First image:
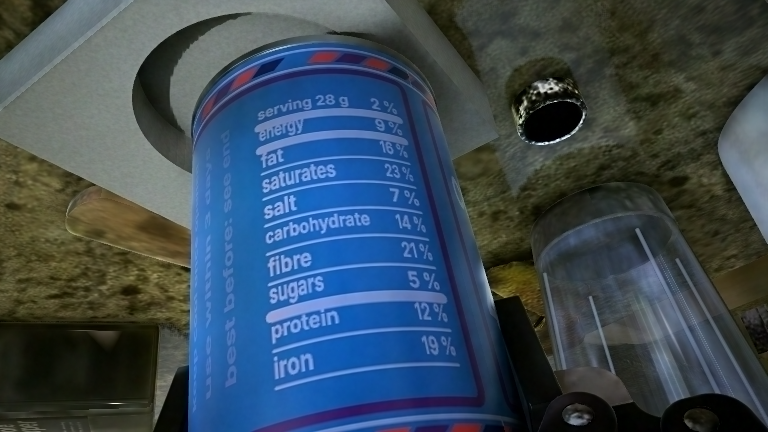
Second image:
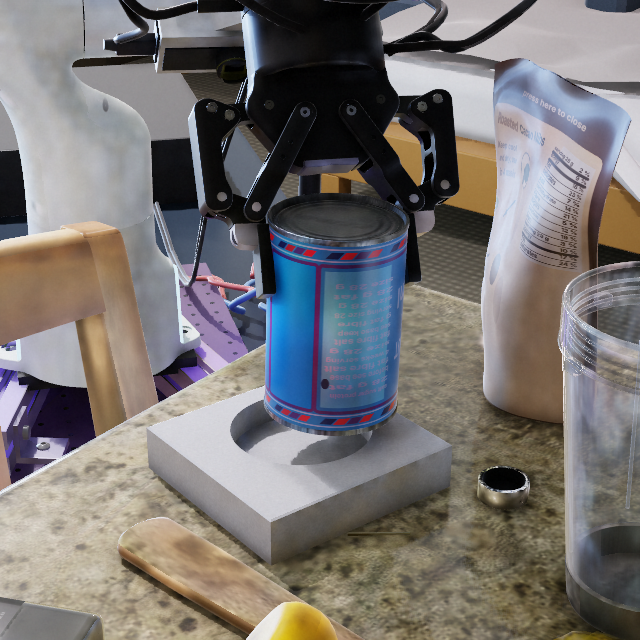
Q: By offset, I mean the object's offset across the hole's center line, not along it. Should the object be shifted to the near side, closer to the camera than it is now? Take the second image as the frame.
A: Yes
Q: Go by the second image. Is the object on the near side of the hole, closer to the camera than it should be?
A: No
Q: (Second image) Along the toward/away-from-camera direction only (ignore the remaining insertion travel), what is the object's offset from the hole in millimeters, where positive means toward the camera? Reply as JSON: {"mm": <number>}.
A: {"mm": -4.6}
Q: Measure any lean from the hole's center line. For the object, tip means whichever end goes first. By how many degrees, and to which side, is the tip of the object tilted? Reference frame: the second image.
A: 2° to the left
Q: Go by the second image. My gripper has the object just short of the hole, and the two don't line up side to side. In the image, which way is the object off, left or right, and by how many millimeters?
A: Right, 16.4 mm
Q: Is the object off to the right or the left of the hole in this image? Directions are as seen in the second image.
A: The right
